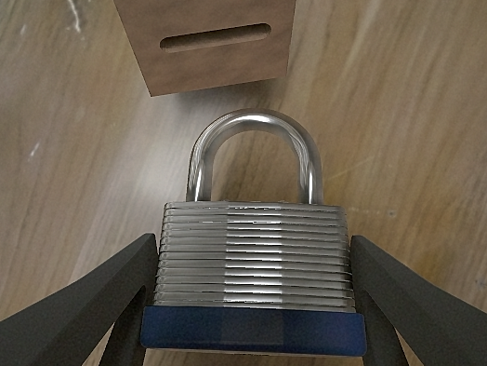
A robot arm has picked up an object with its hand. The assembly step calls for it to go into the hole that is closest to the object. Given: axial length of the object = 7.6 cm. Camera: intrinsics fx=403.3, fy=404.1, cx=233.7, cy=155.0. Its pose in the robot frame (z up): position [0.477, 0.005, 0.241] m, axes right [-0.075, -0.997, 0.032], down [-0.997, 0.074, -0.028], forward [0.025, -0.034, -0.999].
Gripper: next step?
Tilt the object's tail end 11.0° right and 2.4° away from the camera, pivoting on its leading end. Shift the object 9 mm left. Then slide it straight in.
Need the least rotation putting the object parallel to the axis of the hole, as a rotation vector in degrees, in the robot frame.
[5, -1, 10]
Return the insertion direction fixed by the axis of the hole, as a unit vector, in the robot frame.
[0.90, 0.08, -0.42]
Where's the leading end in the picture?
(255, 109)
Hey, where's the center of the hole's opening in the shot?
(215, 38)
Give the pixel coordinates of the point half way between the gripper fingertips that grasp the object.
(252, 251)
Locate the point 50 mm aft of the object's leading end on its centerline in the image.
(253, 255)
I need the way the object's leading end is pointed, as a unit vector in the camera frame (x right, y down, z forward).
[0.04, -0.89, 0.46]
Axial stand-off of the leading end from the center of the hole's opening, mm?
35 mm
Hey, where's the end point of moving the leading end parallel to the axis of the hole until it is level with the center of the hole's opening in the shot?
(239, 34)
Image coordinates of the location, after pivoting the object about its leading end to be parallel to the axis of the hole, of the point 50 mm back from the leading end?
(286, 254)
